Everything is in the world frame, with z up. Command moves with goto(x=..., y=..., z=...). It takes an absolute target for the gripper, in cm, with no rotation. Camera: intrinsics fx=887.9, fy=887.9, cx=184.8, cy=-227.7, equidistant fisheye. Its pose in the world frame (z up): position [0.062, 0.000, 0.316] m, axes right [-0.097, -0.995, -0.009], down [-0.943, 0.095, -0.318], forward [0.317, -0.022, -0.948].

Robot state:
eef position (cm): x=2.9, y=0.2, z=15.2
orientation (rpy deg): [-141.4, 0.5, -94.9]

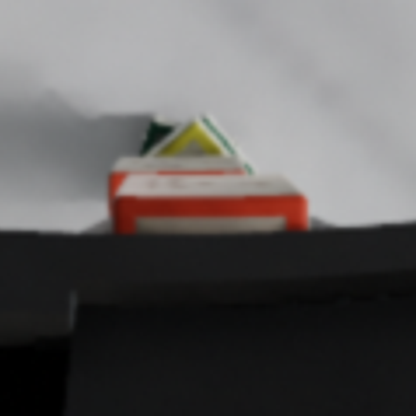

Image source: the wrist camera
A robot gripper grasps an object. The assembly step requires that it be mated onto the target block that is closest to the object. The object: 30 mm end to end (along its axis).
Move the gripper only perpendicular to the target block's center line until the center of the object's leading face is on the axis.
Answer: goto(x=2.7, y=0.8, z=15.2)

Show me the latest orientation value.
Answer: [-141.4, 0.5, -94.9]

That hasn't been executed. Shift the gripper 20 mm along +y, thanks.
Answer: goto(x=2.9, y=2.2, z=15.2)
